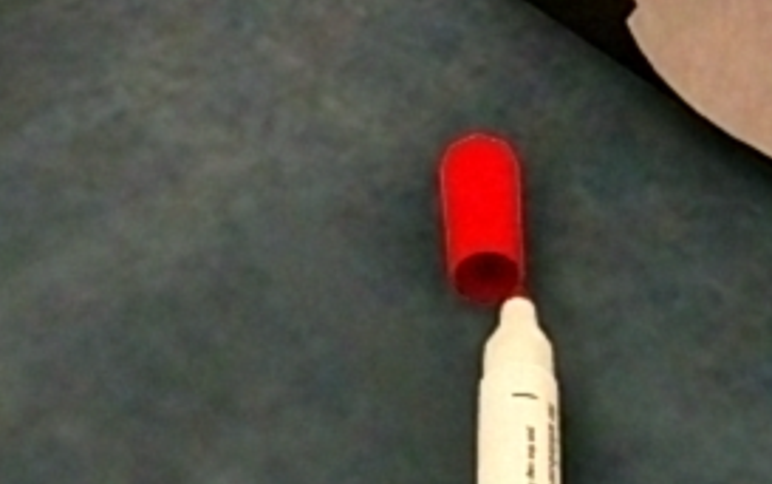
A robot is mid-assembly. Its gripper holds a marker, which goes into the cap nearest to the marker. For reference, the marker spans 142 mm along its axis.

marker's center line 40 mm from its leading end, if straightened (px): (532, 456)
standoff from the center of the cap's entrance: 11.2 mm

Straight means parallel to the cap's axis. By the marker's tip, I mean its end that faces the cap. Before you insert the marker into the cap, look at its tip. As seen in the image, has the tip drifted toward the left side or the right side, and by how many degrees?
The right side, 3 degrees
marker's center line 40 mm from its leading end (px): (518, 447)

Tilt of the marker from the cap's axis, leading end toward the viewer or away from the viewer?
away
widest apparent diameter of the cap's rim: 64 px
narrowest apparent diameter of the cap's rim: 47 px
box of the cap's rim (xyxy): [455, 252, 518, 299]
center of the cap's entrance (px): (487, 276)
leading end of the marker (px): (518, 288)

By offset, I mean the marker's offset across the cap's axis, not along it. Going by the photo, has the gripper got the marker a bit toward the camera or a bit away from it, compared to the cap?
A bit toward the camera, 7.6 mm.

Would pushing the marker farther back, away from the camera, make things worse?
No
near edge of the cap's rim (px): (484, 252)
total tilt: 5°
